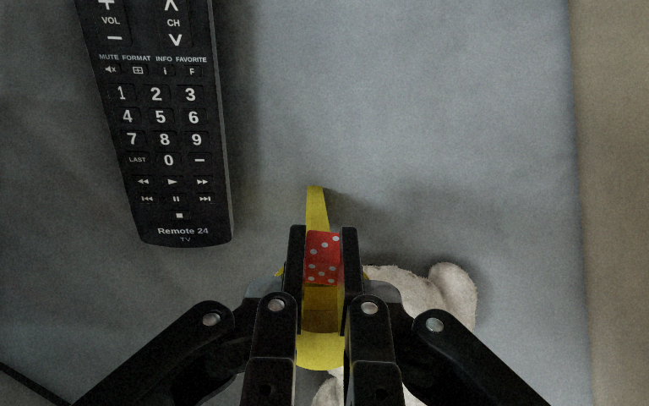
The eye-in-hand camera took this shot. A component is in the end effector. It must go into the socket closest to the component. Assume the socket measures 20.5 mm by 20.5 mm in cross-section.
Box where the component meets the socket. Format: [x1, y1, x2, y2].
[260, 230, 380, 350]
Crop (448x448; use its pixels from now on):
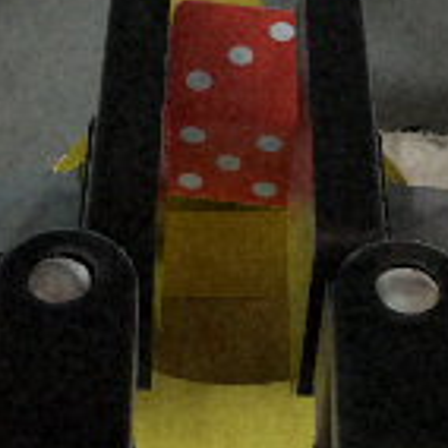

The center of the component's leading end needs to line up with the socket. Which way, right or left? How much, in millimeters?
0.2 mm right

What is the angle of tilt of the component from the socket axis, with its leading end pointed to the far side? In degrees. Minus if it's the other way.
8

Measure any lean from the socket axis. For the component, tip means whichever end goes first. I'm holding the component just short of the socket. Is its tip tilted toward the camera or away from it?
Away from the camera.

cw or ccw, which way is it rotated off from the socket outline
cw

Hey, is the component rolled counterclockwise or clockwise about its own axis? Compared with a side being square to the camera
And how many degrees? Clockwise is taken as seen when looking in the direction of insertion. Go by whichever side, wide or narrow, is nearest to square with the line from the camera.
3° clockwise

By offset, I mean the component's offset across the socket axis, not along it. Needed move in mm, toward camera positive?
2.3 mm

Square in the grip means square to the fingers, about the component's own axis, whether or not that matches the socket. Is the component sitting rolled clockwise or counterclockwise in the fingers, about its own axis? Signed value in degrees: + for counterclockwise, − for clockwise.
-5
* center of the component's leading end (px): (233, 148)
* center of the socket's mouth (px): (230, 222)
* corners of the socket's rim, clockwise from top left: (138, 157), (312, 156), (331, 294), (140, 297)
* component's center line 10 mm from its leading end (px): (238, 90)
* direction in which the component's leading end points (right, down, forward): [-0.05, 0.72, 0.69]
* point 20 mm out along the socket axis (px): (239, 91)
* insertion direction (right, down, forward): [-0.05, 0.81, 0.59]
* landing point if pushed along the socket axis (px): (230, 207)
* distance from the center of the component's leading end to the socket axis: 2.4 mm
